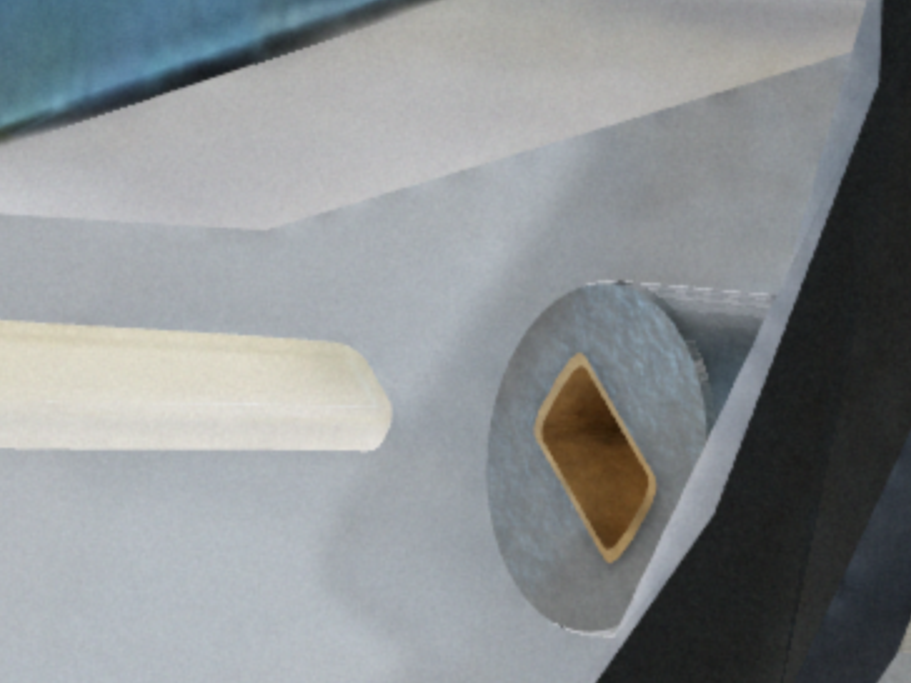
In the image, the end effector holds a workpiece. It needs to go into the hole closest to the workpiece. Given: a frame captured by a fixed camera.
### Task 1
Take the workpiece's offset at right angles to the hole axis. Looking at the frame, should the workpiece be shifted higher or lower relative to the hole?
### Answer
Lower
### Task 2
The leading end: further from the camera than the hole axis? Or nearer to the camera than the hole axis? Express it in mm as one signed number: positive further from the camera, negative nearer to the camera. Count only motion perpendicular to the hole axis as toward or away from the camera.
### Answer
+3.2
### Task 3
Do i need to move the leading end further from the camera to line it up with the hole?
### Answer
No
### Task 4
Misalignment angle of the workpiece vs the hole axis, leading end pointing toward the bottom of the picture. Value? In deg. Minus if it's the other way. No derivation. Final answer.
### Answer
-1
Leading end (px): [371, 397]
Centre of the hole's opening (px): [594, 457]
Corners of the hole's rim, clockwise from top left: [580, 359], [655, 488], [608, 556], [534, 427]
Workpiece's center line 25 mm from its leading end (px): [23, 377]
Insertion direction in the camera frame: [0.78, 0.05, 0.62]
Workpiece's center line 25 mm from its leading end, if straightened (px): [16, 369]
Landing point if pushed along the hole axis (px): [564, 412]
